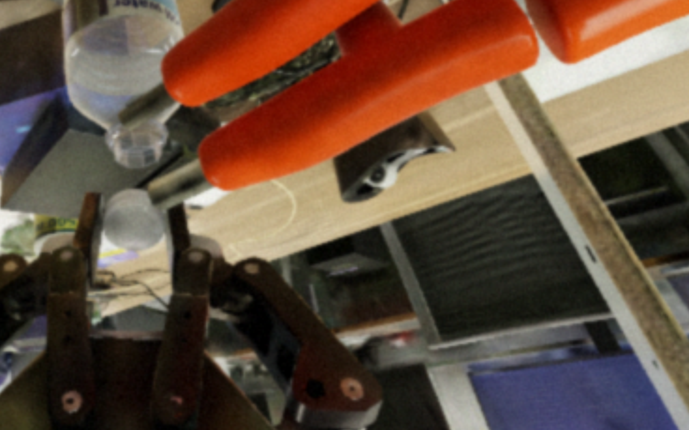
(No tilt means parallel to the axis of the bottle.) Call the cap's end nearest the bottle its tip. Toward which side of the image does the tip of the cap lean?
Right

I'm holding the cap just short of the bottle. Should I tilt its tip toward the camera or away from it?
Toward the camera.

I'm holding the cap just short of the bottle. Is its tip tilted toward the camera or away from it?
Away from the camera.

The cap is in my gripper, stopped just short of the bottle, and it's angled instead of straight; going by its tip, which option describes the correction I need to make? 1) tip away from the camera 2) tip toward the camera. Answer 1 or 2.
2

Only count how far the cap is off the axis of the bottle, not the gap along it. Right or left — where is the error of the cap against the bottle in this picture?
Left

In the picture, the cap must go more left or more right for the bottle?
More right
